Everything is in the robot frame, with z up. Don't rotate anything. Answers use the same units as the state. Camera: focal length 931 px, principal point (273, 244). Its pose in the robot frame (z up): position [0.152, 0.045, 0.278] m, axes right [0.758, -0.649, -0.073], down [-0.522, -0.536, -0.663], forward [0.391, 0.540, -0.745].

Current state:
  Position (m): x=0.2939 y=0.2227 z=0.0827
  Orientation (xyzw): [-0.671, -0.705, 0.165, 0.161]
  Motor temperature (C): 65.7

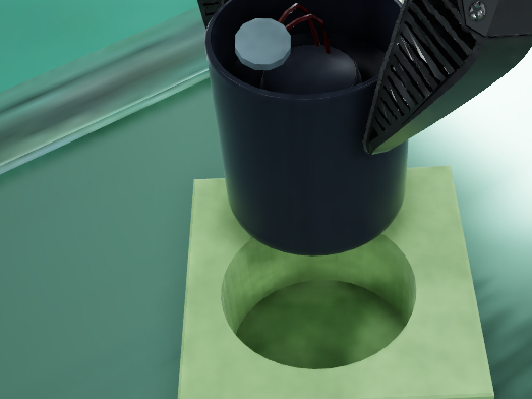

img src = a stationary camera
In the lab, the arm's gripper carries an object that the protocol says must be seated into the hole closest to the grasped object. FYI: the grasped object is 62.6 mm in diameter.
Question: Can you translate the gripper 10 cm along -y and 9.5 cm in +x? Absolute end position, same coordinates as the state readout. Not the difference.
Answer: x=0.3889 y=0.1227 z=0.0827

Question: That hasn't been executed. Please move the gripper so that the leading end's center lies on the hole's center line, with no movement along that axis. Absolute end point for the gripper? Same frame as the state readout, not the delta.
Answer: x=0.2663 y=0.1918 z=0.0827
